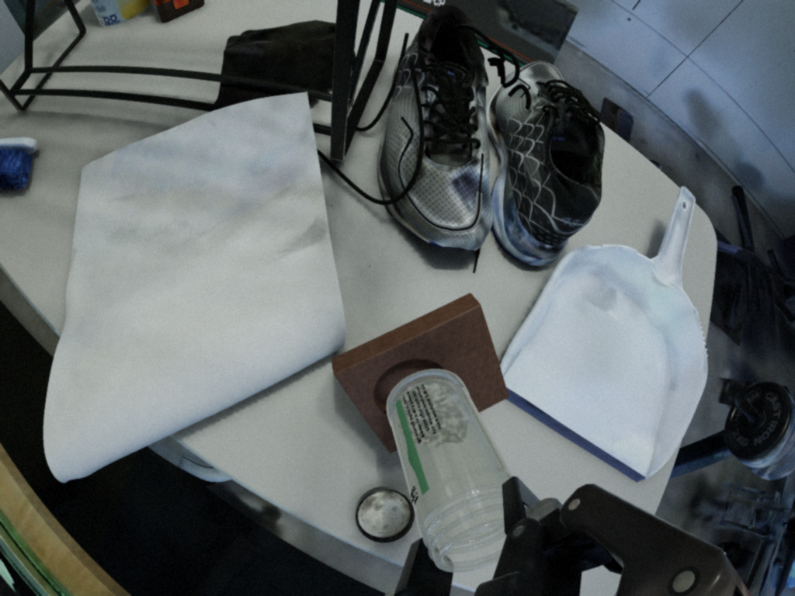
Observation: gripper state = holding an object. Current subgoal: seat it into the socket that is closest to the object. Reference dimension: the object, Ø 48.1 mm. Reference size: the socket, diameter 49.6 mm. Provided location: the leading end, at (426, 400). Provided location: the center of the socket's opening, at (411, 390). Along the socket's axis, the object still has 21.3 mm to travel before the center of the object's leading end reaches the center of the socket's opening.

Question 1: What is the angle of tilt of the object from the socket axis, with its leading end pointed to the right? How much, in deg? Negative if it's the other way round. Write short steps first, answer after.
Leading end at (426, 400)
50 mm back along its center line: (451, 463)
If it were straight, that would be at (453, 465)
The difference has a component of 1.4 px to the left
At about 2.05 px/mm, that's 1.4 / 2.05 = 0.7 mm
Its rear end leans asin(0.7 / 50) = 1° that way, so its leading end points to the right
Answer: 1
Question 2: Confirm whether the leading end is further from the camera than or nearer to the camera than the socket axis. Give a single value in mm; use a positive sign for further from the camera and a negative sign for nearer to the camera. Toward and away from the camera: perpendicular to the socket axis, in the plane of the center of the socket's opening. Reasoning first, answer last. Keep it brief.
Leading end at (426, 400), socket at (411, 390)
Gap along the axis ≈ 21.3 mm
Pushed straight in, it lands at (416, 378)
Its miss has a component of 9.0 px nearer to the camera
Scale that way ≈ 1.16 px/mm
Offset = 9.0 / 1.16 = 7.8 mm
Answer: -7.8
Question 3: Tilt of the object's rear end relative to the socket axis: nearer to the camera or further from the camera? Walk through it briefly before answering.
If it were straight, the object would be seen about 45° from end-on
It's seen about 43° from end-on
Its rear end leans 45 - 43 = 2° nearer to the camera, so its leading end points further from the camera
Answer: Nearer
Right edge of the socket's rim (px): (447, 375)
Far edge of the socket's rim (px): (421, 414)
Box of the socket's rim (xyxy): [373, 358, 448, 418]
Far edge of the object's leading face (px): (436, 426)
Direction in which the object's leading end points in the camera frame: [-0.19, -0.42, 0.89]
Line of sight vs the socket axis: 43°
